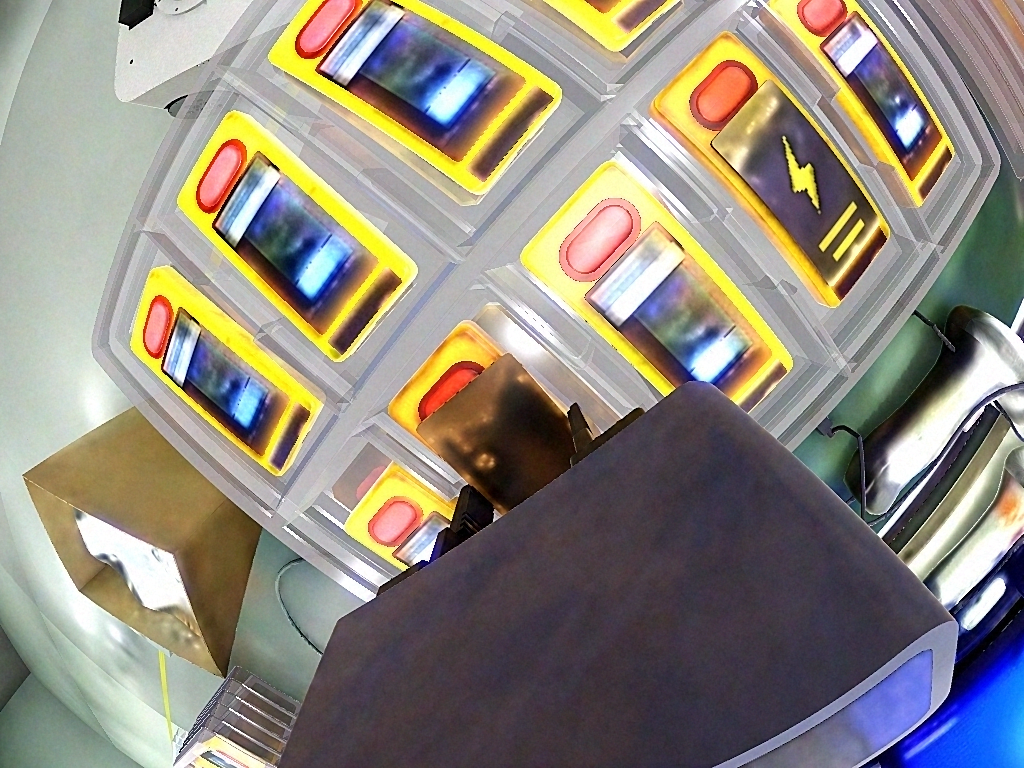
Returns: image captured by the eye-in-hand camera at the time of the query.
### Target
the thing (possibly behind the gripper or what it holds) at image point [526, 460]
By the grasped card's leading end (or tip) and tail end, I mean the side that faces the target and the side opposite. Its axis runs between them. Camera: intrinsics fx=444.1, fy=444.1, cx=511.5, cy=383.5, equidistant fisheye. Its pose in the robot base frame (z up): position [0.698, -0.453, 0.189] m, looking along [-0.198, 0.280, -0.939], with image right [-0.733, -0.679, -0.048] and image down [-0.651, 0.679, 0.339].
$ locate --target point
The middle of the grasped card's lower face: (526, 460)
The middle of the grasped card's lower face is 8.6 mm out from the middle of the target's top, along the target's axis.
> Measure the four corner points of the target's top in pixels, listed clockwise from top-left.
(462, 321), (659, 499), (575, 563), (382, 412)
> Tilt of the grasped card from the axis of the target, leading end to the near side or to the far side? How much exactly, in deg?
0°
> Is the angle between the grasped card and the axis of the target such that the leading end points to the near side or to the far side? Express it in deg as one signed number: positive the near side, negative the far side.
0
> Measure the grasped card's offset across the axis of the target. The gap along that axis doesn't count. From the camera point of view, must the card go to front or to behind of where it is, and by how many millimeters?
To behind, 5 mm
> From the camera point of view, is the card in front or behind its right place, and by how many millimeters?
In front, 5 mm
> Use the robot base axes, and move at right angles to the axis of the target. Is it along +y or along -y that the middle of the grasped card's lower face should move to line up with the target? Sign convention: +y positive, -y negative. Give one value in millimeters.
3
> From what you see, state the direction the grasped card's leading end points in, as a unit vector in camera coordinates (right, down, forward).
[0.03, -0.34, 0.94]
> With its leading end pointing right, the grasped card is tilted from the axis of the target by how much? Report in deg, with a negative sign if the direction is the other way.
-1
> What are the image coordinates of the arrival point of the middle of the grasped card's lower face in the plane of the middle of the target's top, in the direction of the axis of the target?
(526, 451)
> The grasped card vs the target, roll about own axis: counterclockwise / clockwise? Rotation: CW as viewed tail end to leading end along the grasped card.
Clockwise
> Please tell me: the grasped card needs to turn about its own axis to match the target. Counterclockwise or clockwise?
Counterclockwise
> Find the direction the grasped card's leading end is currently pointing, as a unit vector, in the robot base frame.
[0.01, 0.01, -1.00]
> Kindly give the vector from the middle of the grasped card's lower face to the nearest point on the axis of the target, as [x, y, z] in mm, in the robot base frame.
[-3.2, 3.2, 0.0]
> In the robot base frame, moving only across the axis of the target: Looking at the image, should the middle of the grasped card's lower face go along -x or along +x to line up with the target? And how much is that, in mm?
3 mm -x
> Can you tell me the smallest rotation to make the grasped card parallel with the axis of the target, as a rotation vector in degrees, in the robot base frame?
[-1, 0, 0]
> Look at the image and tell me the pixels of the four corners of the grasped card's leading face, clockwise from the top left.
(414, 427), (508, 349), (630, 488), (539, 547)
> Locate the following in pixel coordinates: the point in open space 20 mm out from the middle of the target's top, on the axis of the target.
(526, 483)
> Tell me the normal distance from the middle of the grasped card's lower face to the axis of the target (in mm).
5
